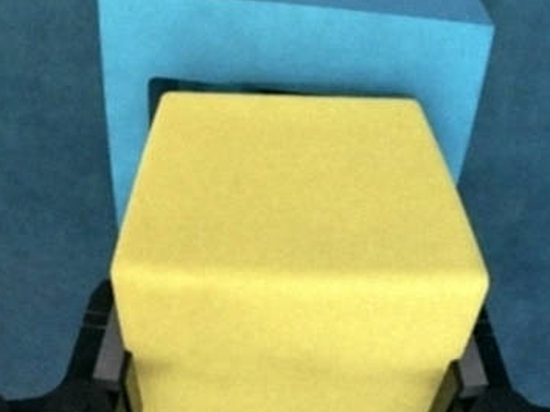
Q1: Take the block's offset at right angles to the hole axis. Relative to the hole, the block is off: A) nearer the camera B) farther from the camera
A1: A
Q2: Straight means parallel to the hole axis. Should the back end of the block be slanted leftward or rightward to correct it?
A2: It should be slanted leftward.
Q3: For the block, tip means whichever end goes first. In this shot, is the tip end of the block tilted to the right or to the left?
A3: It's tilted to the left.
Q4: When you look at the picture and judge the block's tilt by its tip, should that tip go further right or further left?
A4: The tip should go further right.
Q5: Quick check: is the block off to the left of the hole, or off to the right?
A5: It's off to the right.
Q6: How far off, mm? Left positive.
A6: -8.5 mm
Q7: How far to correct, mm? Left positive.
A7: 8.5 mm
